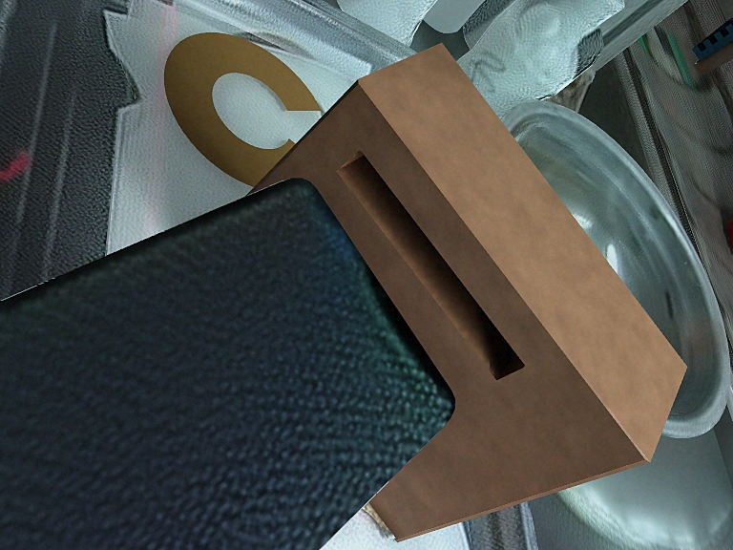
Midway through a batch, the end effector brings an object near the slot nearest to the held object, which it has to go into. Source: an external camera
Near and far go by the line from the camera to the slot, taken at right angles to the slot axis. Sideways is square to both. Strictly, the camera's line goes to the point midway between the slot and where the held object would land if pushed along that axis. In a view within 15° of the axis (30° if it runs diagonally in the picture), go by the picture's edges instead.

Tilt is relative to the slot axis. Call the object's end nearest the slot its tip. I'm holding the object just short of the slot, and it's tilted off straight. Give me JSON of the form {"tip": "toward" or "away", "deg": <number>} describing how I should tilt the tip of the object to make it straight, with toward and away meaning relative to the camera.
{"tip": "away", "deg": 5}

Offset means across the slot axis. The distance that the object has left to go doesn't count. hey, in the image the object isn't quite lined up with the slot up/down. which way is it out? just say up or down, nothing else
up

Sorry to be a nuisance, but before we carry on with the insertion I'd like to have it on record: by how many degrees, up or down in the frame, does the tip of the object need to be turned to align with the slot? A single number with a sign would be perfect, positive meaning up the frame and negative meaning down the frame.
+6°

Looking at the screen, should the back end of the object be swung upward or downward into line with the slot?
downward

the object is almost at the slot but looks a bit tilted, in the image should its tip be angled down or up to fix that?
its tip should be angled up.
